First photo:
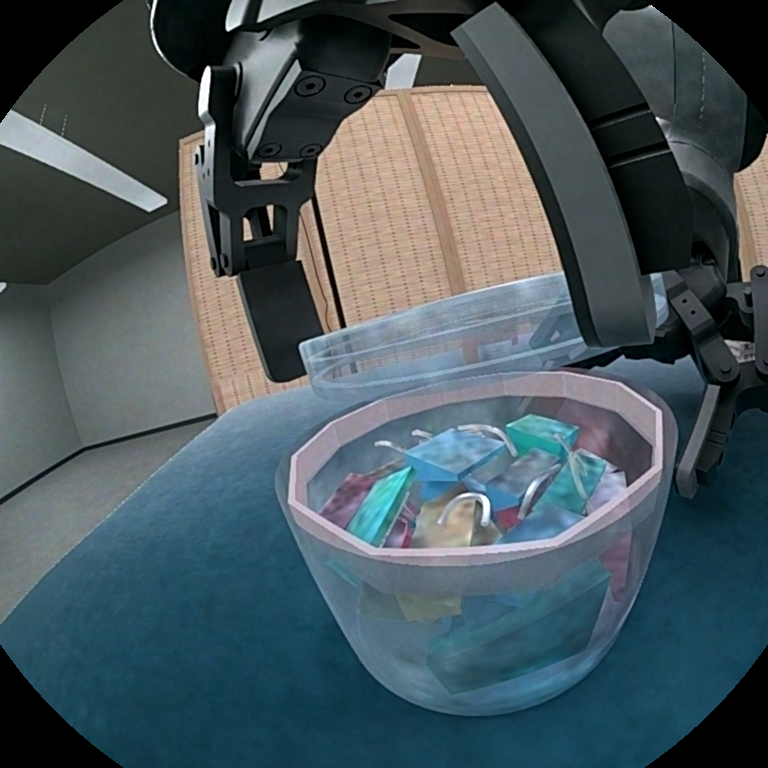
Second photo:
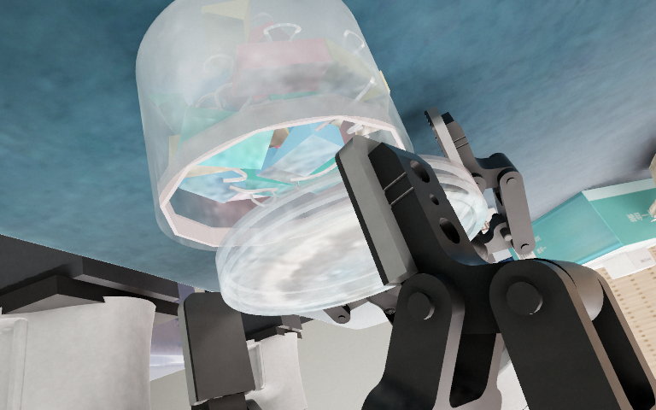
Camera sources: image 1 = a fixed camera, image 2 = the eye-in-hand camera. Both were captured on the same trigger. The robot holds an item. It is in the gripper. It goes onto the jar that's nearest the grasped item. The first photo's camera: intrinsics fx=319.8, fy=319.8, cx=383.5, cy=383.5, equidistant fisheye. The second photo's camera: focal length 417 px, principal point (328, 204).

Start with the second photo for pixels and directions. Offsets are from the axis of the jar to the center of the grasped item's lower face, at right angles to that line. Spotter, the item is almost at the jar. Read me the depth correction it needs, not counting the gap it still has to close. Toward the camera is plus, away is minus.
+11.4 mm

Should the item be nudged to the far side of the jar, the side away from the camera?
No

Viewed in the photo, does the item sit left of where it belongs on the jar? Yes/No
No

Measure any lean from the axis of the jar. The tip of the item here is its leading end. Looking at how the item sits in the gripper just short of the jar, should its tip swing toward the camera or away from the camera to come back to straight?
Its tip should swing 4.2° toward the camera.

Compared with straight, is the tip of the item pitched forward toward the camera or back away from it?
The tip is pitched back away from the camera.

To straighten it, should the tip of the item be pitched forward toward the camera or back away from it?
The tip should be pitched forward toward the camera.
